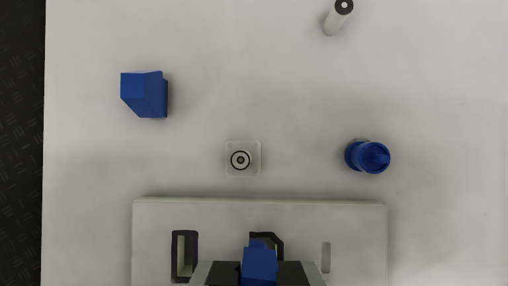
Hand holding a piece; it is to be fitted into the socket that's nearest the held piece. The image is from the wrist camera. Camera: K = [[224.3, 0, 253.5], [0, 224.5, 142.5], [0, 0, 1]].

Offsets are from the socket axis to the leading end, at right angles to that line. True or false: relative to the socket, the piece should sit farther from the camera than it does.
True
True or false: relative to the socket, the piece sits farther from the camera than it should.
False
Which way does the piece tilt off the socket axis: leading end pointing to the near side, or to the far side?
Near side
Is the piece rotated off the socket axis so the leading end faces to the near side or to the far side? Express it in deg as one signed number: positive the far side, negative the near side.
-8
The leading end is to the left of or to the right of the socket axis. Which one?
Left
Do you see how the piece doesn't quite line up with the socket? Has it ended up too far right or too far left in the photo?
It's ended up too far left.
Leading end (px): x=256, y=256
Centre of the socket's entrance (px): x=266, y=257
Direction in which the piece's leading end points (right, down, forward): [0.00, -0.13, 0.99]
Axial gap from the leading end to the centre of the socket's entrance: 6.9 mm
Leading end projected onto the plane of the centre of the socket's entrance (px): x=256, y=249
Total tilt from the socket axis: 8°
